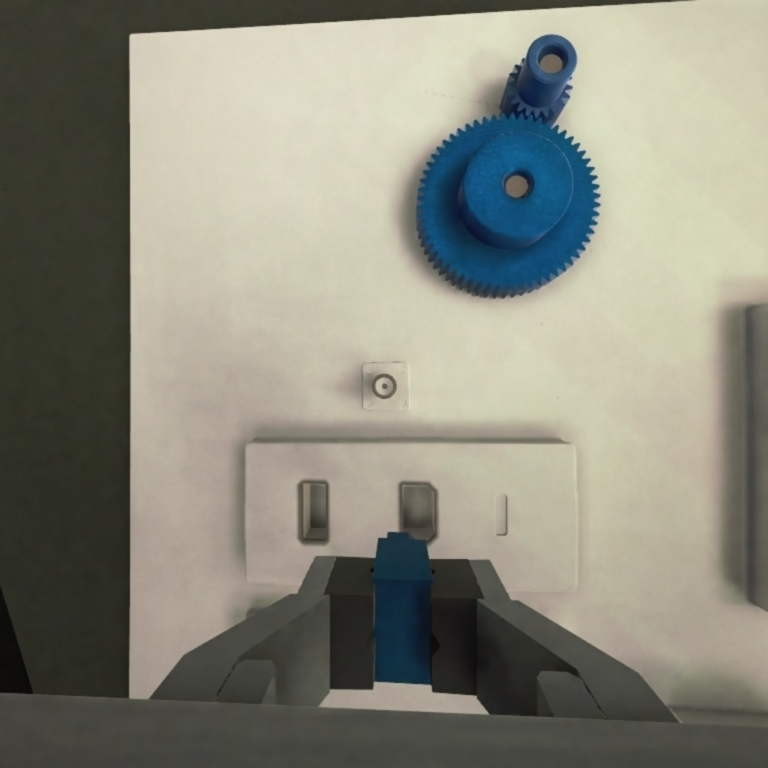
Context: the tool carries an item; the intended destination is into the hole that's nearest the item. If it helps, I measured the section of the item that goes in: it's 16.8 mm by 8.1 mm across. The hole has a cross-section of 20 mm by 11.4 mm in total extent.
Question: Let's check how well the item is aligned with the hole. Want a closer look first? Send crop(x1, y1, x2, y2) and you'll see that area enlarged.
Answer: crop(300, 450, 530, 680)
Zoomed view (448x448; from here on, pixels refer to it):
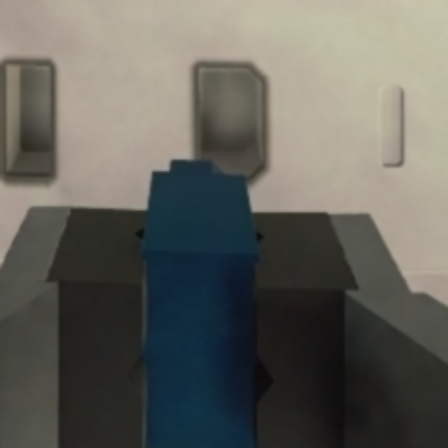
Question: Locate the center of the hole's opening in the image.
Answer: [231, 123]
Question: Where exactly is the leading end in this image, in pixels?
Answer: [197, 218]
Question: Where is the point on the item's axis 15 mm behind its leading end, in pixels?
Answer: [199, 287]
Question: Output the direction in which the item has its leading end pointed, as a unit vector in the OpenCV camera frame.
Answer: [0.04, -0.02, 1.00]
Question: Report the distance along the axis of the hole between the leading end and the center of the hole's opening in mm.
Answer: 26.5 mm
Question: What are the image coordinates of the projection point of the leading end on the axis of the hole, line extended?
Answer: [241, 194]
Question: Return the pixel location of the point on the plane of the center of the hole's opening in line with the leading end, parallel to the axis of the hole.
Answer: [197, 142]
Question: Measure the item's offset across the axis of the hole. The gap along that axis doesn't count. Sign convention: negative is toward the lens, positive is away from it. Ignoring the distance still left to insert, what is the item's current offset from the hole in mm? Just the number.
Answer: 3.1
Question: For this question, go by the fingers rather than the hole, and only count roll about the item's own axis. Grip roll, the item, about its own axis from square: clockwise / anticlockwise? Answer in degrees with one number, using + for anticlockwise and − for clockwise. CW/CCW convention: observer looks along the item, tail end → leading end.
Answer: 0
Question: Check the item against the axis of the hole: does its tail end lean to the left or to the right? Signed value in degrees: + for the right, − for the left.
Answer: 0
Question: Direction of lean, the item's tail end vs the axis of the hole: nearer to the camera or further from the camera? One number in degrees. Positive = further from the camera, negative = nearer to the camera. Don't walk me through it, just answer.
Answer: 1
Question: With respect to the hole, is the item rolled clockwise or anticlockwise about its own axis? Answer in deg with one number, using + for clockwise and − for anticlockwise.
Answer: 1
